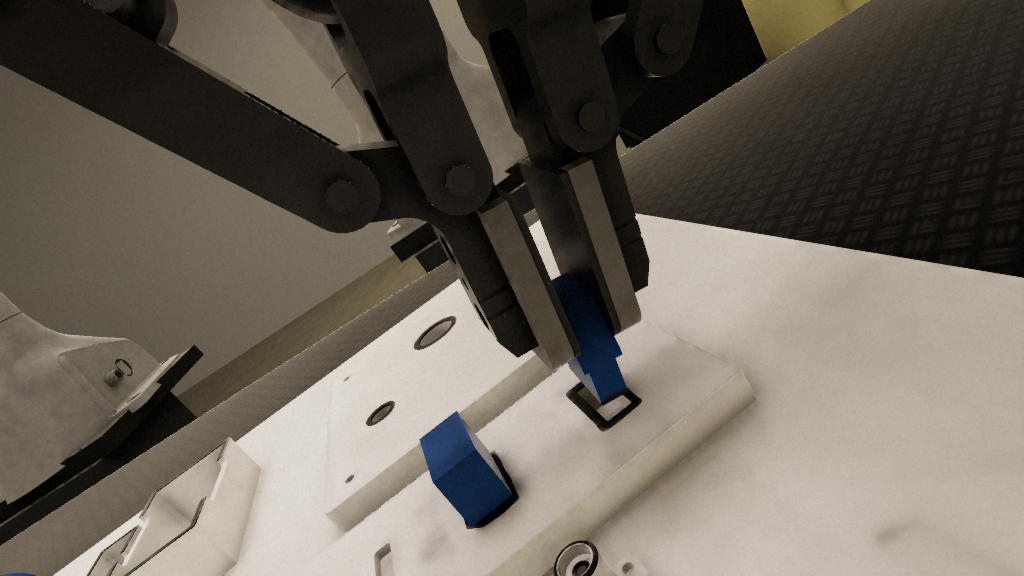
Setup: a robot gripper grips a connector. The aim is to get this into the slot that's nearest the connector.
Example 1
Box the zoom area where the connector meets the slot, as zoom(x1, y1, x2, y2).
zoom(470, 270, 710, 510)
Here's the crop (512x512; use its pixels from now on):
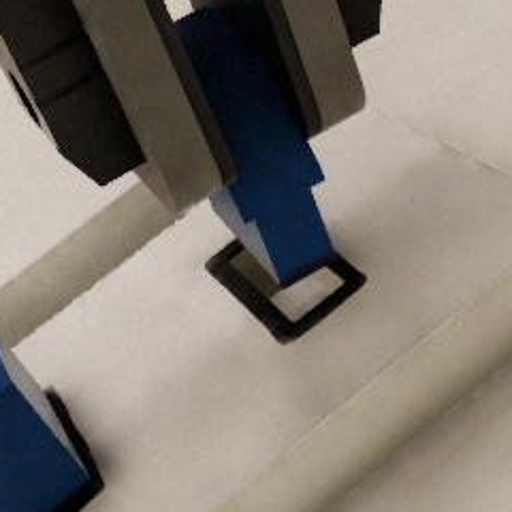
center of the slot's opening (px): (282, 268)
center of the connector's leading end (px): (272, 233)
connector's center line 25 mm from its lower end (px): (193, 42)
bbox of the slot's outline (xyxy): [224, 220, 347, 324]
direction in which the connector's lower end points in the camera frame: [0.38, 0.83, 0.41]
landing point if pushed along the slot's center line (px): (311, 292)
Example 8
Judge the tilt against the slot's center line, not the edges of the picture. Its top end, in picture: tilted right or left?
right
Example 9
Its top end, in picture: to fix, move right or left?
left
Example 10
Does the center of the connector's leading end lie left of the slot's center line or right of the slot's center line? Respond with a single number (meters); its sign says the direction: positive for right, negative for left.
+0.0013
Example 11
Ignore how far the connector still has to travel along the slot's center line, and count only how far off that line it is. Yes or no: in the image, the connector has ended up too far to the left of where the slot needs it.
No
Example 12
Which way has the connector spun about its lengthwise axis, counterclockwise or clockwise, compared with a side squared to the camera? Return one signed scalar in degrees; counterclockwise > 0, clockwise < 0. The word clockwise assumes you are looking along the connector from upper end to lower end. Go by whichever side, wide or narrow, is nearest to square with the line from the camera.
+13
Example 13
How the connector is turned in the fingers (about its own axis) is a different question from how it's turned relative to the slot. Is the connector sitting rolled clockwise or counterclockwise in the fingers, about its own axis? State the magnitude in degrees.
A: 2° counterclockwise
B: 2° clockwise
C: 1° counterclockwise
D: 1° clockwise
B
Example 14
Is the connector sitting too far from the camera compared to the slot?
No
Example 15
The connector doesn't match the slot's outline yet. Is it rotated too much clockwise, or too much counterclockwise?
It's rotated too much clockwise.
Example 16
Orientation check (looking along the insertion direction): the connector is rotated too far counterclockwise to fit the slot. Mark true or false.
False
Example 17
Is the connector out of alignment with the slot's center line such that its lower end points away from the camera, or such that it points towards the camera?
away
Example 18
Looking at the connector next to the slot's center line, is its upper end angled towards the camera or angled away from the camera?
towards
